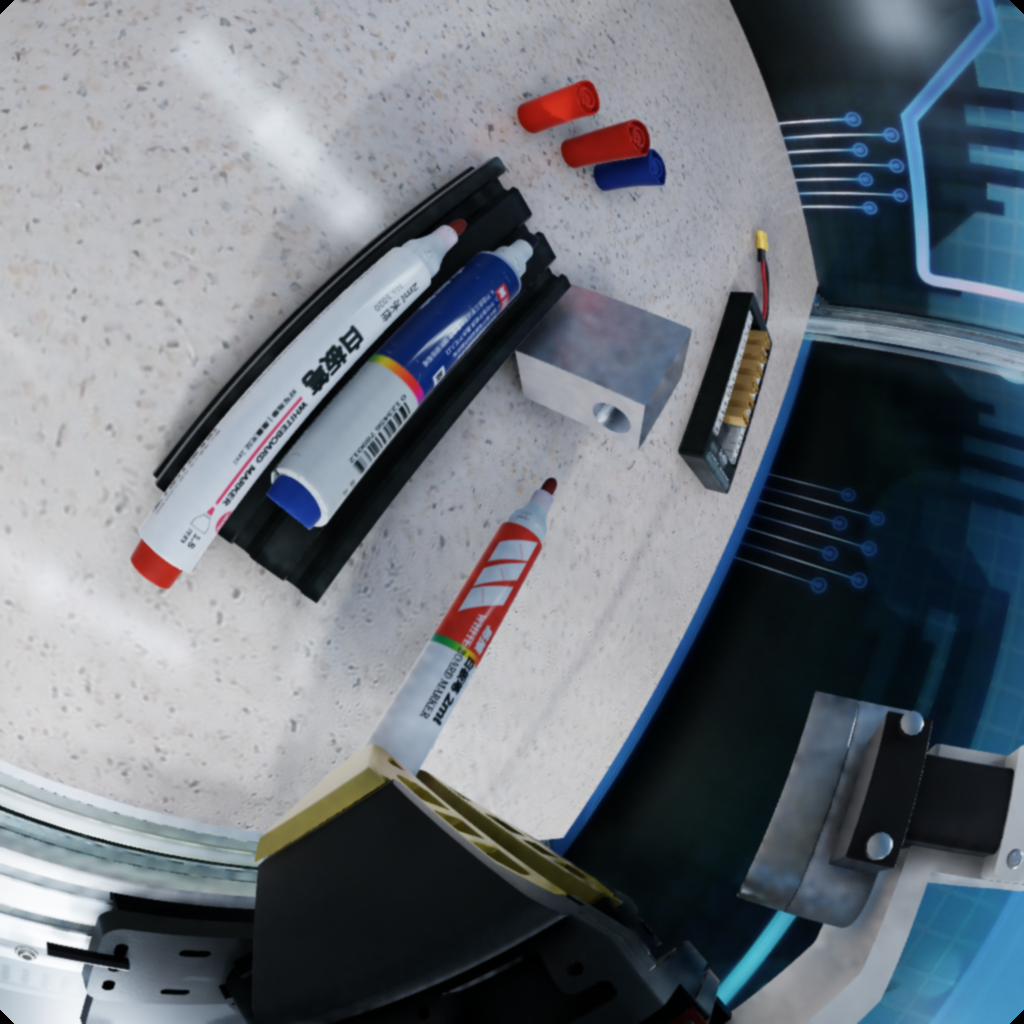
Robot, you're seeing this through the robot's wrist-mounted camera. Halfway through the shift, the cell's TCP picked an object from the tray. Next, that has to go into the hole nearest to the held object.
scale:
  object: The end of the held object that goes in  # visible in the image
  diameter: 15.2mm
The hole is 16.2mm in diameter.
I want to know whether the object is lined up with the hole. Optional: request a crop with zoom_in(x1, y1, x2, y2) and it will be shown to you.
zoom_in(400, 370, 720, 690)
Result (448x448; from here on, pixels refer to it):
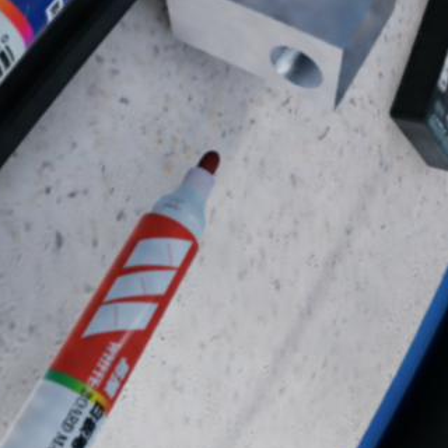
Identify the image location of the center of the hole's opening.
[296, 67]
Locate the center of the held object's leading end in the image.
[215, 152]
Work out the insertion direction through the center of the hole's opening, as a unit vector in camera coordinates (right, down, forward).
[0.55, -0.79, 0.27]
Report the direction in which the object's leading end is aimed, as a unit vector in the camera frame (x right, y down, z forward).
[0.45, -0.74, 0.50]
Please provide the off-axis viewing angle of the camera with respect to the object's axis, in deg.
54
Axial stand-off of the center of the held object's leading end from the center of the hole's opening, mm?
33.8 mm
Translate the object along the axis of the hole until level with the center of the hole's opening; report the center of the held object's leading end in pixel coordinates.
[281, 54]
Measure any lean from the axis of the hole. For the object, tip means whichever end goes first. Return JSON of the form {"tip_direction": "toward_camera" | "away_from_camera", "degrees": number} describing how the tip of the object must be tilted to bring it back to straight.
{"tip_direction": "toward_camera", "degrees": 14}
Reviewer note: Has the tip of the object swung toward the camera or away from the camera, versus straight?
The tip has swung 14° away from the camera.
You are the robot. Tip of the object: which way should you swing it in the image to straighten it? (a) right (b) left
a
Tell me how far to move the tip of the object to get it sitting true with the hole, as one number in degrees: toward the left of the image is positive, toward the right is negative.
-4°
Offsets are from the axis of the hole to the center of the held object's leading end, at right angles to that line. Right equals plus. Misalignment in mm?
-5.0 mm
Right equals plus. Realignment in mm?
5.0 mm
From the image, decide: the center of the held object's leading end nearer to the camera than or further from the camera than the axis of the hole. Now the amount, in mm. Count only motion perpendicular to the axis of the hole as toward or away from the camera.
1.4 mm nearer
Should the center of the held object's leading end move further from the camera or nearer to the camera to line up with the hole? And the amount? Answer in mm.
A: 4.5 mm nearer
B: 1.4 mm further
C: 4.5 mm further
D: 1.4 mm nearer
B
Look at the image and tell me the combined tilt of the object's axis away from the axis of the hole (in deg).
15
